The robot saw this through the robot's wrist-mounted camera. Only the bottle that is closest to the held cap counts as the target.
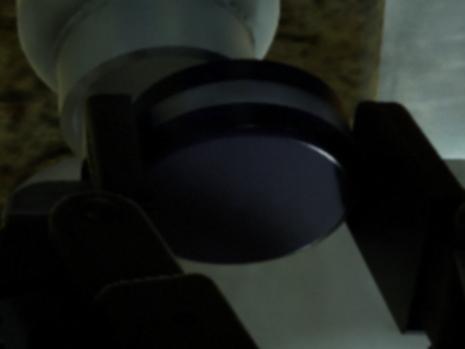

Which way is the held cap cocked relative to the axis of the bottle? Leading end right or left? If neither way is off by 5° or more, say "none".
none
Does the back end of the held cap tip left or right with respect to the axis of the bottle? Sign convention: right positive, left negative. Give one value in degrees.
-4
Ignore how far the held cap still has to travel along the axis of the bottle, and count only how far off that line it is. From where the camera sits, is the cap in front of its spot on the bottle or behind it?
behind
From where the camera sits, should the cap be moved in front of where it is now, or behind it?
in front
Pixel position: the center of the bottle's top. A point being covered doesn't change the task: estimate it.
(161, 117)
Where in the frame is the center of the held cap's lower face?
(231, 136)
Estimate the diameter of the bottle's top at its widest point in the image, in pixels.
204
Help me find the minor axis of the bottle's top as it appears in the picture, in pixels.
130
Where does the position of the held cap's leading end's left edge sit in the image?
(118, 148)
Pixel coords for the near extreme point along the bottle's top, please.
(147, 47)
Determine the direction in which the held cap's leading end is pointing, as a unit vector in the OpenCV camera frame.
[0.01, -0.77, 0.64]
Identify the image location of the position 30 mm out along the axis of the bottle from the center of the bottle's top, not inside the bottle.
(180, 261)
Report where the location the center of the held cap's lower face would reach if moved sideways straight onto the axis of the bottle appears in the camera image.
(164, 138)
